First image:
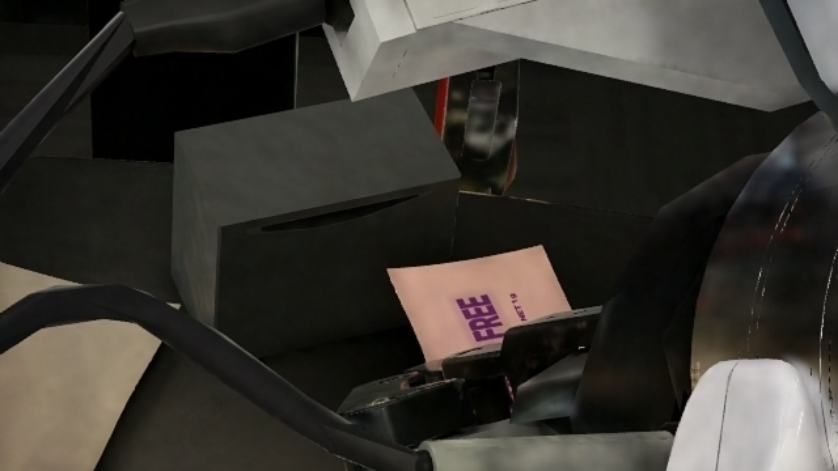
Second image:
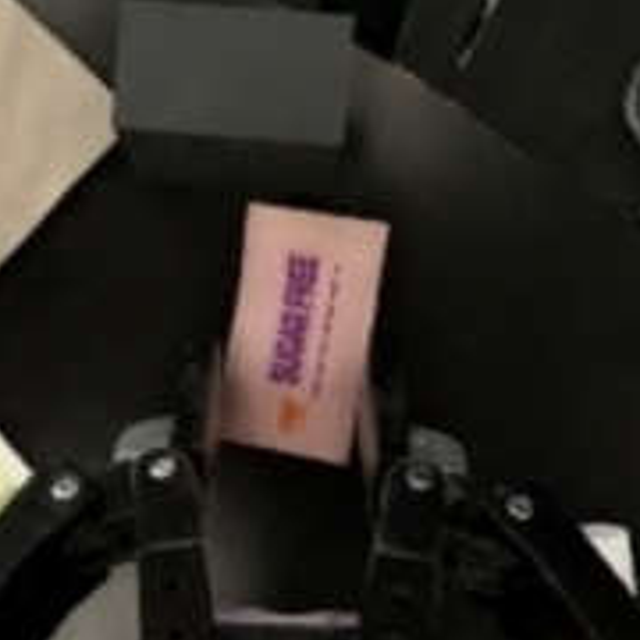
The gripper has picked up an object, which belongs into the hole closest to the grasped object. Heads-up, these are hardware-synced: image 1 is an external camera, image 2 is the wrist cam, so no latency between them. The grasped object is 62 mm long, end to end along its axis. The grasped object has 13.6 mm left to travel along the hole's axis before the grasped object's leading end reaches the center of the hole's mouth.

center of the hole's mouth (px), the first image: (339, 216)
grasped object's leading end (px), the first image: (464, 258)
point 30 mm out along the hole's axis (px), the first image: (388, 312)
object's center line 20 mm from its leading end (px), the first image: (492, 324)
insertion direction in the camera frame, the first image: [-0.36, -0.67, 0.65]
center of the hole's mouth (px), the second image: (226, 142)
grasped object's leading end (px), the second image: (318, 212)
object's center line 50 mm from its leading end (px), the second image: (287, 408)
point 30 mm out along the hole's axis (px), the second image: (215, 265)
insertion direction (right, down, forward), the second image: [0.09, -1.00, 0.00]
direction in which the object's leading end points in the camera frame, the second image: [0.16, -0.99, -0.02]
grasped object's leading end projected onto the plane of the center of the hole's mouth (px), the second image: (323, 159)
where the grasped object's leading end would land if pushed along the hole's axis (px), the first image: (441, 217)
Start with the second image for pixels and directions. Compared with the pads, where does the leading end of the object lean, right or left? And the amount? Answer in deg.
right, 7°
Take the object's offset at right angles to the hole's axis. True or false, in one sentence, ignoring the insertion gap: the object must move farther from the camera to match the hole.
False, it must not move farther from the camera.
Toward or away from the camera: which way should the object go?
Toward the camera
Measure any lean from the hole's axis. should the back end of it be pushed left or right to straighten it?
right
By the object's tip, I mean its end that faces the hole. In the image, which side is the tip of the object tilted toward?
Right
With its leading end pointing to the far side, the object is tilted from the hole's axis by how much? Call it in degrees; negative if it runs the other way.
-1
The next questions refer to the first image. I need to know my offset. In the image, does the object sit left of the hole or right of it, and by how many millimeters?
Right of it, 19.5 mm
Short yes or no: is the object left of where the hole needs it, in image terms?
No
